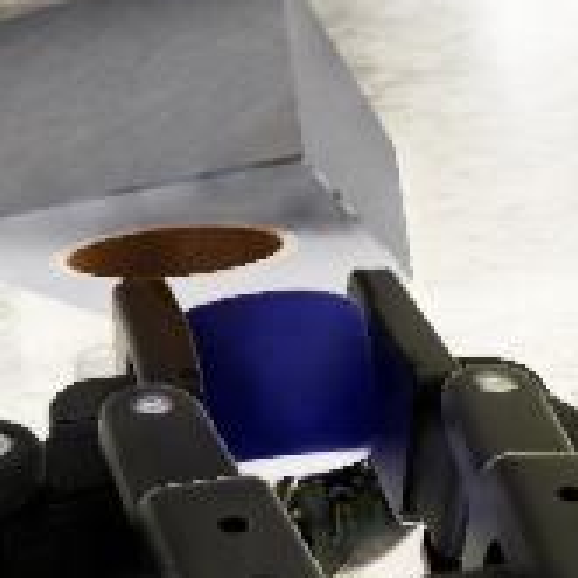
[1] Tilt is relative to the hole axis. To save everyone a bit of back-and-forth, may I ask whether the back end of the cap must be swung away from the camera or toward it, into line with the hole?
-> Away
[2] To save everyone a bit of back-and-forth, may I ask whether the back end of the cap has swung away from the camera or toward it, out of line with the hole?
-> Toward
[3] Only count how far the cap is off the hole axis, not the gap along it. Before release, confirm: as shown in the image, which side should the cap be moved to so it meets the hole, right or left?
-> Left
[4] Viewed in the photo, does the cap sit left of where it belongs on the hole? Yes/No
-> No
